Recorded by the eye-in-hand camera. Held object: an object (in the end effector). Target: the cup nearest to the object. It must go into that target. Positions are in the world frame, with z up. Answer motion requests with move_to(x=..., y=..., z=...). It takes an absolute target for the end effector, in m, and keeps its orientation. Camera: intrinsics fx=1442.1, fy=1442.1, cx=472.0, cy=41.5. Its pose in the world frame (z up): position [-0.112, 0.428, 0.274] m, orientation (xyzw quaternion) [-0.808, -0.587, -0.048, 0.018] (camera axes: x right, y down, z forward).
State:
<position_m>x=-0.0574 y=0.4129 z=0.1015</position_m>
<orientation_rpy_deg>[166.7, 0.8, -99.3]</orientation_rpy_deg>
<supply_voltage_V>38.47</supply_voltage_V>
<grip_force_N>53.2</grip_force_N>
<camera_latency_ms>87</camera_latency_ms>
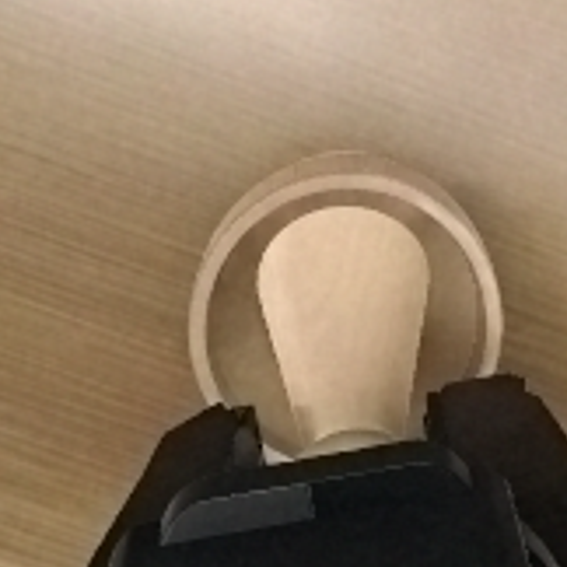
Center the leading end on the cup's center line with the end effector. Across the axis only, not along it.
move_to(x=-0.0488, y=0.4107, z=0.1015)
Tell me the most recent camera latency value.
87 ms
